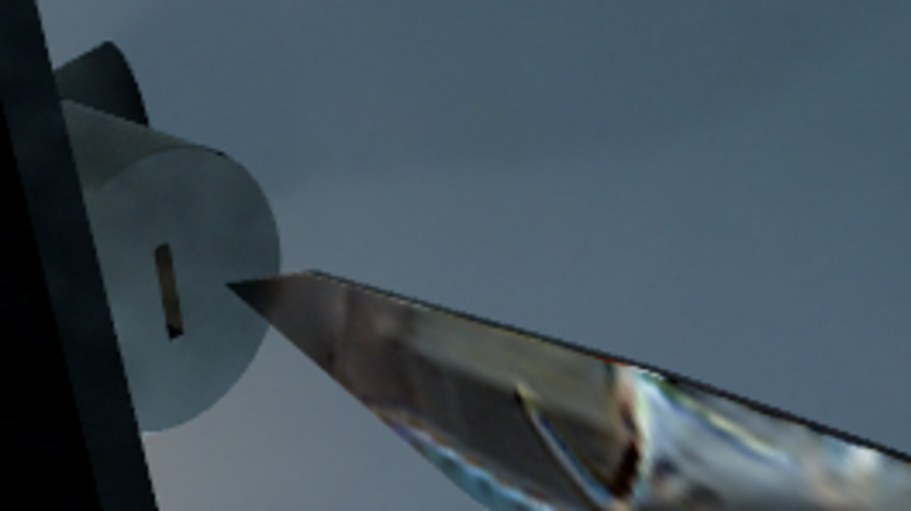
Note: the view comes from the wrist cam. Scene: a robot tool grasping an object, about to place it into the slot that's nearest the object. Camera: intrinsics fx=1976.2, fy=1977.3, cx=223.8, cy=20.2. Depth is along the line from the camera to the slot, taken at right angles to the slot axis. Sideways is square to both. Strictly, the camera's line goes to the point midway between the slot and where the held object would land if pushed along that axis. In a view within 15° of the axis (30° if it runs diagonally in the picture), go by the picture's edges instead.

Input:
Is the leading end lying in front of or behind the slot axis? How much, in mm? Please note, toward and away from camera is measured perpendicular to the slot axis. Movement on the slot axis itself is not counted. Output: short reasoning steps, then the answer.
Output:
Leading end at (228, 282), slot at (168, 291)
Gap along the axis ≈ 4.8 mm
Pushed straight in, it lands at (201, 270)
Its miss has a component of 22.2 px away from the viewer
Scale that way ≈ 6.89 px/mm
Offset = 22.2 / 6.89 = 3.2 mm
=> behind, 3.2 mm
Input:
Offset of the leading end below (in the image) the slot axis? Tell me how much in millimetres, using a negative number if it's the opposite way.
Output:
-3.5
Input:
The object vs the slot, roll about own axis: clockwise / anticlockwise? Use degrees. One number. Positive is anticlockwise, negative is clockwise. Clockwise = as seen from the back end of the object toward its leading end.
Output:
-14
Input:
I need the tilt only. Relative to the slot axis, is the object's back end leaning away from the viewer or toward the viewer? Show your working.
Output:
If it were straight, the object would be seen about 42° from end-on
It's seen about 33° from end-on
Its back end leans 42 - 33 = 9° toward the viewer, so its leading end points away from the viewer
=> toward
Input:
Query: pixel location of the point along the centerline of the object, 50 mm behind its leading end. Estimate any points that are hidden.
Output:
(516, 404)
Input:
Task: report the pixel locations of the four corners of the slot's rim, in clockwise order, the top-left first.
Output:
(153, 248), (168, 241), (184, 333), (168, 341)
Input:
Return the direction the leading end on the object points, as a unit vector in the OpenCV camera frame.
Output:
[-0.50, -0.10, 0.86]
